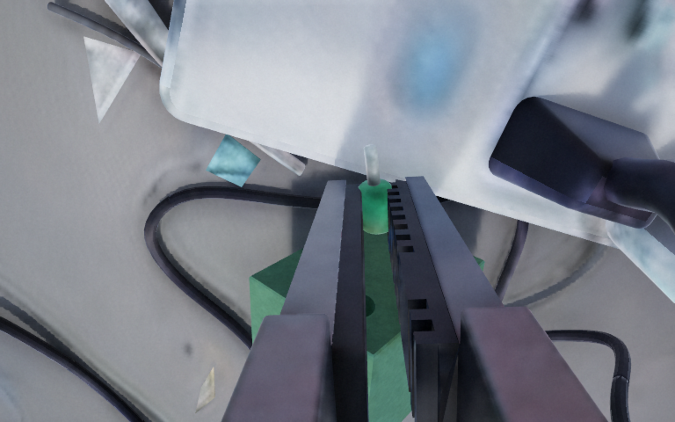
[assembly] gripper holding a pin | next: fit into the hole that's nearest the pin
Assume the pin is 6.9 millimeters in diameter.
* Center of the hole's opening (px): (355, 305)
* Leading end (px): (378, 226)
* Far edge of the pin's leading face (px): (379, 218)
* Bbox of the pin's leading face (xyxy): [360, 218, 396, 236]
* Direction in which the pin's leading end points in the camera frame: [0.13, 0.88, 0.45]
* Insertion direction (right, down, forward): [-0.04, 0.88, 0.47]
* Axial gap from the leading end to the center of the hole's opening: 19.3 mm
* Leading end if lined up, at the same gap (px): (361, 226)
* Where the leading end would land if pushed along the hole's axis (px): (371, 305)
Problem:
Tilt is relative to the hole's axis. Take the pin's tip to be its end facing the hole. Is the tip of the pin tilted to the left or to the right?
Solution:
The tip is tilted to the right.
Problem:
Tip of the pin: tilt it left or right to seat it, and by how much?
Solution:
Left by 10°
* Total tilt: 10°
